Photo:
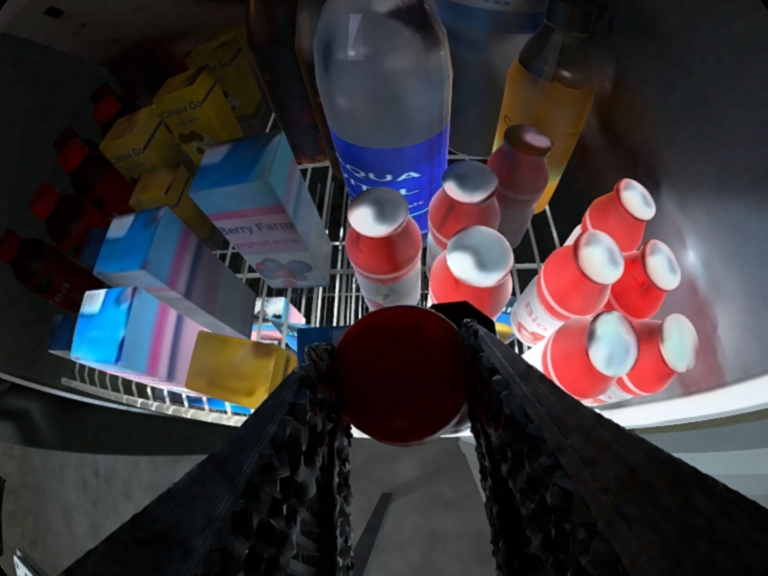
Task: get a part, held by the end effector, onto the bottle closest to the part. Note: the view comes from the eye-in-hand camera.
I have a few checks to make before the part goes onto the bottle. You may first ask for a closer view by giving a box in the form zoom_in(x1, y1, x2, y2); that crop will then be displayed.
zoom_in(240, 256, 560, 576)
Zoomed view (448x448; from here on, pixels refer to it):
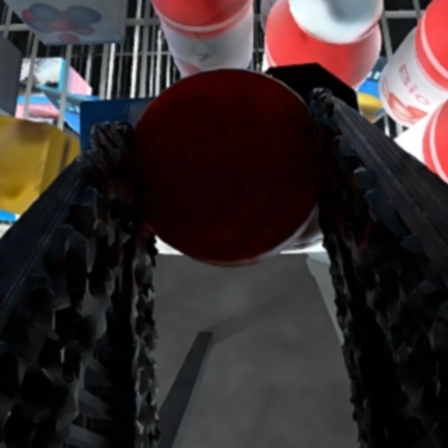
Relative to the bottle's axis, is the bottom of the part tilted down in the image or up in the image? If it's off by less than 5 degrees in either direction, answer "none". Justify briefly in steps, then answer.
Bottom at (231, 178)
10 mm back along its center line: (227, 167)
If it were straight, that would be at (229, 170)
The difference has a component of 3.3 px up in the image
At about 6.46 px/mm, that's 3.3 / 6.46 = 0.5 mm
Its tail end leans asin(0.5 / 10) = 3° that way, so its bottom points down in the image
So: none
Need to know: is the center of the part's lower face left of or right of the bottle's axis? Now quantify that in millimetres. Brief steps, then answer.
Bottom at (231, 178), bottle at (300, 120)
Gap along the axis ≈ 3.7 mm
Pushed straight on, it lands at (232, 181)
Its miss has a component of 70.6 px left
Scale that way ≈ 5.45 px/mm
Offset = 70.6 / 5.45 = 13.0 mm
So: 13.0 mm left
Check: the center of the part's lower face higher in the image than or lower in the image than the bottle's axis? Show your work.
Bottom at (231, 178), bottle at (300, 120)
Gap along the axis ≈ 3.7 mm
Pushed straight on, it lands at (232, 181)
Its miss has a component of 57.9 px down in the image
Scale that way ≈ 5.33 px/mm
Offset = 57.9 / 5.33 = 10.9 mm
So: lower
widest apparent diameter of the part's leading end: 177 px
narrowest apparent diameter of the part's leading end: 170 px
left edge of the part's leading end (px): (143, 179)
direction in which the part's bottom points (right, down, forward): [0.13, 0.45, 0.89]
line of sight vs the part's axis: 11 degrees
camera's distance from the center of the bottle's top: 8.6 cm
